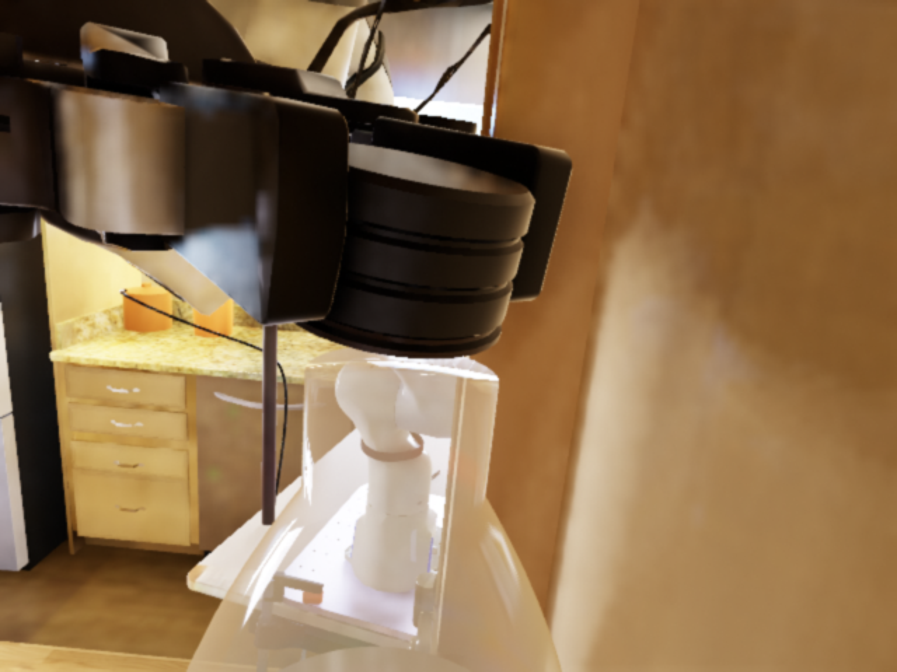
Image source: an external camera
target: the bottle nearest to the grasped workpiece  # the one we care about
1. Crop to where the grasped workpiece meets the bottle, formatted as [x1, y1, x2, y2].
[120, 40, 500, 420]
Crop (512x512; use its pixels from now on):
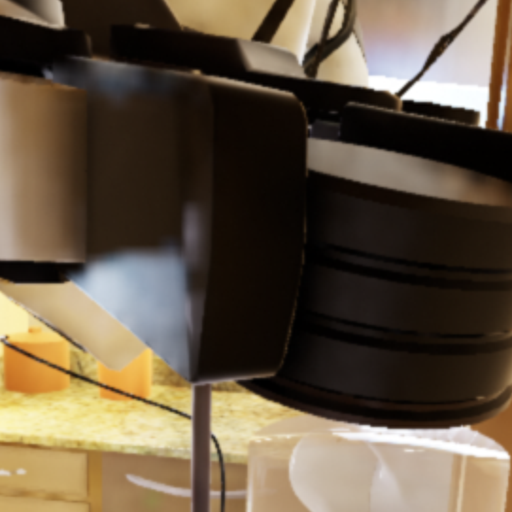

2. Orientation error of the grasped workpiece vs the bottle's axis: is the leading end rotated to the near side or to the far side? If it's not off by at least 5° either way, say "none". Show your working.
Leading end at [364, 362]
10 mm back along its center line: [381, 264]
If it were straight, that would be at [371, 260]
The difference has a component of 1.3 px to the near side
At about 0.87 px/mm, that's 1.3 / 0.87 = 1.5 mm
Its rear end leans asin(1.5 / 10) = 9° that way, so its leading end points to the far side
=> Far side

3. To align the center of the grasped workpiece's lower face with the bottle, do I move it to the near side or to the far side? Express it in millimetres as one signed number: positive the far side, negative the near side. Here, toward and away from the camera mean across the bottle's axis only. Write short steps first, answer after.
Leading end at [364, 362], bottle at [381, 447]
Gap along the axis ≈ 7.4 mm
Pushed straight on, it lands at [359, 434]
Its miss has a component of 11.1 px to the far side
Scale that way ≈ 3.11 px/mm
Offset = 11.1 / 3.11 = 3.6 mm
=> -3.6

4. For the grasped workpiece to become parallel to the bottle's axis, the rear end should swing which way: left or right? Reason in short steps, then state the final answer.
Leading end at [364, 362]
10 mm back along its center line: [381, 264]
If it were straight, that would be at [371, 260]
The difference has a component of 10.7 px right
At about 10.62 px/mm, that's 10.7 / 10.62 = 1.0 mm
Its rear end leans asin(1.0 / 10) = 6° that way, so its leading end points left
=> Left
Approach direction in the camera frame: [-0.09, 0.96, 0.25]
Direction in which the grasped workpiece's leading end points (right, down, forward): [-0.20, 0.90, 0.38]
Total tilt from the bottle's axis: 10°
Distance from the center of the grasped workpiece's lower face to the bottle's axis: 4.2 mm
